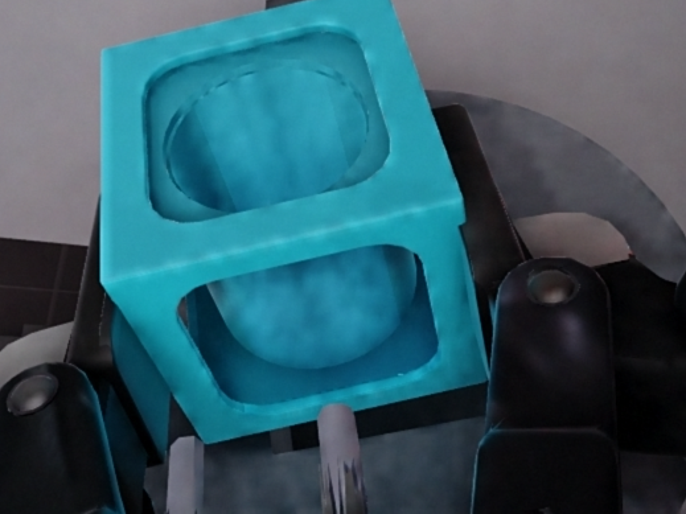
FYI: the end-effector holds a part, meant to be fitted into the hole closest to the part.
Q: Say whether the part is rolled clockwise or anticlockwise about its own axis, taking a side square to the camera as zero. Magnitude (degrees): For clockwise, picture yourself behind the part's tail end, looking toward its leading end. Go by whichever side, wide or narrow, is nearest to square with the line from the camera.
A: 7° clockwise

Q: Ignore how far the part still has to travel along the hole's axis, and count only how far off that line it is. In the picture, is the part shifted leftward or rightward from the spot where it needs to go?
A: It's shifted leftward.

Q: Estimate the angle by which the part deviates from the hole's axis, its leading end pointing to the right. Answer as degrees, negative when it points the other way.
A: 1

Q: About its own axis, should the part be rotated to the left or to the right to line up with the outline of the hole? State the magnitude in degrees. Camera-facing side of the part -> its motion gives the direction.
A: 1° left

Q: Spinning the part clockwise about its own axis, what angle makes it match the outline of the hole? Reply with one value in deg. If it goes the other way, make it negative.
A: 1

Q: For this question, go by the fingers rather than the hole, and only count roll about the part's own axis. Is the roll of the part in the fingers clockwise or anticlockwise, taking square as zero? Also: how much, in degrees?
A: 2° anticlockwise

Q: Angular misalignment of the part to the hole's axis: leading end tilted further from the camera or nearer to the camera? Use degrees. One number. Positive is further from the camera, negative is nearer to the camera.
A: -1

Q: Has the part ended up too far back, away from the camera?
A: No

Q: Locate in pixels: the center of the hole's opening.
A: (380, 314)

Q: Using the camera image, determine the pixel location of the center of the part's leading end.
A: (322, 295)

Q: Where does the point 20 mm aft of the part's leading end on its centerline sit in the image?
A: (297, 224)

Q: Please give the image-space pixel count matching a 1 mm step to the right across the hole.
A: 5.4

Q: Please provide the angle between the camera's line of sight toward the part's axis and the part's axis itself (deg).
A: 35

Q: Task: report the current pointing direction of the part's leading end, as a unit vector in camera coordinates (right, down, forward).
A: [0.18, 0.67, 0.71]

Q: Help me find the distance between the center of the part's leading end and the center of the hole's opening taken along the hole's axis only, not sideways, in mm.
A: 17.5

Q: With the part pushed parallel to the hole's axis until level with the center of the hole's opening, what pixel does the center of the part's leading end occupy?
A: (337, 347)

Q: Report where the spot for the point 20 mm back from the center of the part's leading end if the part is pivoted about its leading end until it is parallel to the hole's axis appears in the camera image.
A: (300, 225)
